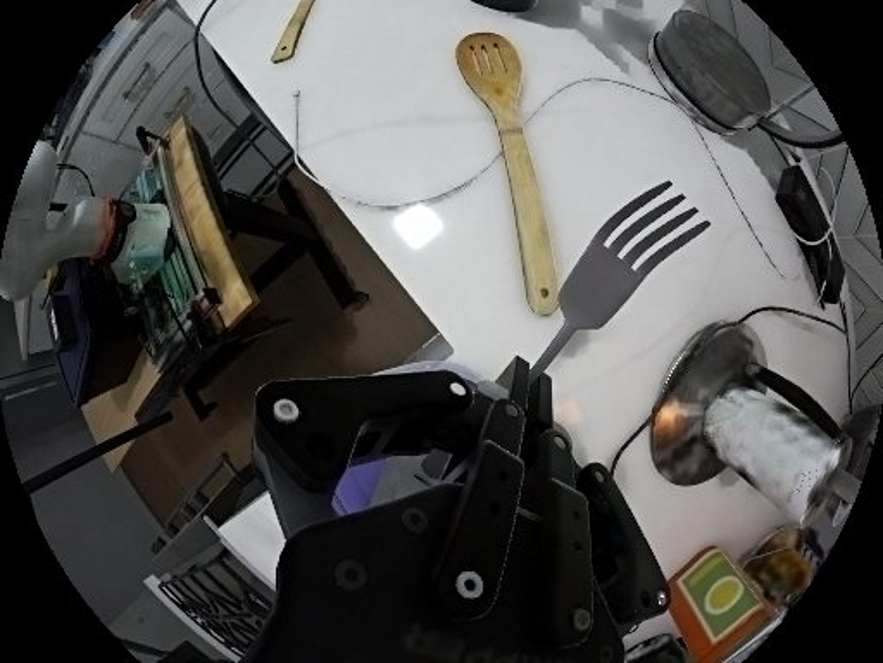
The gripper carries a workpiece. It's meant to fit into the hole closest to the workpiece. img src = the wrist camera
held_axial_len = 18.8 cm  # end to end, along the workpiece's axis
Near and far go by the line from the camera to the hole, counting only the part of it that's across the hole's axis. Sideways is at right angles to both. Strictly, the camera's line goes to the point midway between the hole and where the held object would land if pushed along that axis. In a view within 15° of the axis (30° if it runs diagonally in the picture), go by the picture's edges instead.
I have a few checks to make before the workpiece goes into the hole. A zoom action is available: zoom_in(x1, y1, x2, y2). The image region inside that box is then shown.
zoom_in(330, 380, 510, 560)
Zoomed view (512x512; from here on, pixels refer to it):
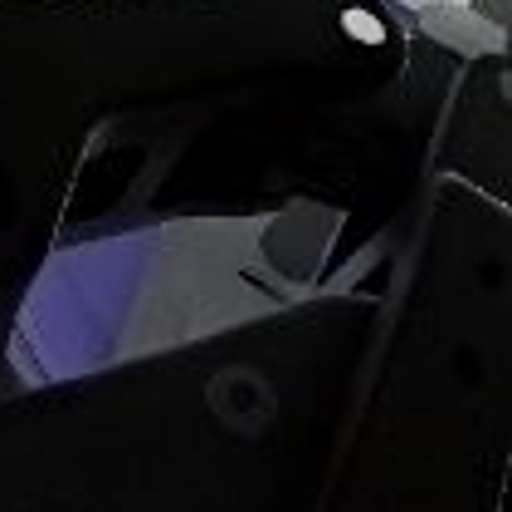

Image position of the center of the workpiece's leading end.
x=286, y=275

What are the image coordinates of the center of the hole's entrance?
x=280, y=298

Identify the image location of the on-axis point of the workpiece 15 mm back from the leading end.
x=318, y=245

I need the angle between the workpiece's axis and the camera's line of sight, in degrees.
37°

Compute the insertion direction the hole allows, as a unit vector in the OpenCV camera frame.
[-0.62, 0.77, 0.16]

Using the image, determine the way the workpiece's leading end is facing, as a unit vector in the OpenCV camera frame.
[-0.46, 0.73, 0.50]

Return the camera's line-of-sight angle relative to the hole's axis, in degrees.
58°

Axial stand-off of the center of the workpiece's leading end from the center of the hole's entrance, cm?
0.3 cm

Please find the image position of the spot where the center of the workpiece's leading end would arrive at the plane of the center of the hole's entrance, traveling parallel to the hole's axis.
x=277, y=284

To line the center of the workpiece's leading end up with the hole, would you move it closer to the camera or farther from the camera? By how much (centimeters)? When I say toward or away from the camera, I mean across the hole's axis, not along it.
closer, 0.3 cm

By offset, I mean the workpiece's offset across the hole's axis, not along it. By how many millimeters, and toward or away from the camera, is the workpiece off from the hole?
3 mm away from the camera.

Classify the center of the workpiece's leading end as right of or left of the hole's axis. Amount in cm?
left, 0.3 cm

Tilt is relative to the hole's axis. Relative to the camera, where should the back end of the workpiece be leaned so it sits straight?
Away from the camera

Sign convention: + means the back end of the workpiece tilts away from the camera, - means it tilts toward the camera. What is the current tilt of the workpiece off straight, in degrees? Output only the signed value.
-22
